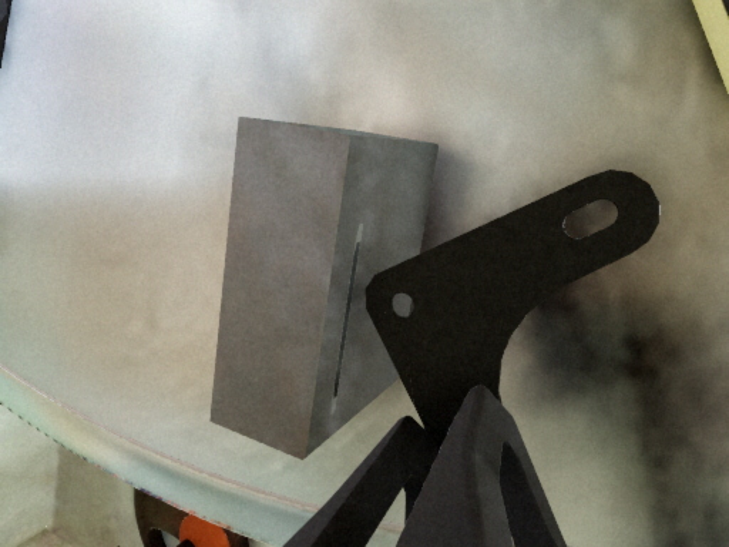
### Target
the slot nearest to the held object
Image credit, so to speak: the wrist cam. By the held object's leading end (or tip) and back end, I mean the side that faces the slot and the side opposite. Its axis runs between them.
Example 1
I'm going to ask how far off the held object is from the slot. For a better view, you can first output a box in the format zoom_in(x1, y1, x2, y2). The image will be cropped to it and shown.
zoom_in(270, 70, 700, 500)
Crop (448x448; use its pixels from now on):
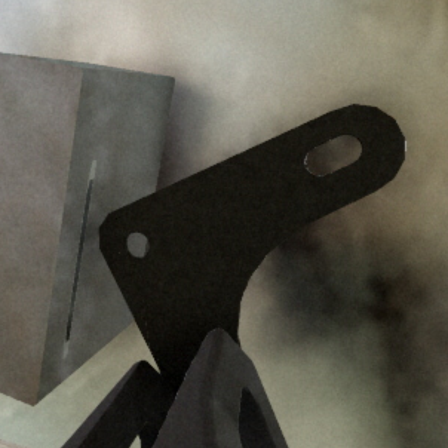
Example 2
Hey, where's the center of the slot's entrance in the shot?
[78, 263]
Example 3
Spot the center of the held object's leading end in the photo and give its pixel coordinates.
[98, 228]
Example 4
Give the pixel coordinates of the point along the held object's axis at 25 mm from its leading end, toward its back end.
[186, 266]
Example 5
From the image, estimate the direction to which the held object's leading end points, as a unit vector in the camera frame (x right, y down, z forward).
[-0.85, -0.36, 0.39]
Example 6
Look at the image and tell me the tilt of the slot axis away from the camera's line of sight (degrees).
67°
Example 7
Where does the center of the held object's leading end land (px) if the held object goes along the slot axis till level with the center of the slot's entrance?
[81, 223]
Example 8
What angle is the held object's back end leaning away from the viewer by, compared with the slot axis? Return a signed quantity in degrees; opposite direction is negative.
0
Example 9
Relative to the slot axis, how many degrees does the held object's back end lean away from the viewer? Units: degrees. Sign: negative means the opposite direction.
0
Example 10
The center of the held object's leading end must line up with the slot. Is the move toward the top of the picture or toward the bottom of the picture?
down
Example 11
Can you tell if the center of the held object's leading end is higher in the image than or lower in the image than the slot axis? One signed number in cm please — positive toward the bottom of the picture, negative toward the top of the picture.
-1.04
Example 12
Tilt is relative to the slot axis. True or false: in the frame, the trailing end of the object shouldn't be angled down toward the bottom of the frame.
True
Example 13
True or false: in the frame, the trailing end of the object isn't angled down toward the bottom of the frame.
False
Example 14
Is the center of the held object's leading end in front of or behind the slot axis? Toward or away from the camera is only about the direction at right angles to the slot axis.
in front
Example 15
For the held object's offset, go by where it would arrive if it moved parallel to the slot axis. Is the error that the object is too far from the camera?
No
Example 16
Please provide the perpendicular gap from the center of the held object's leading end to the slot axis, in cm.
1.18 cm
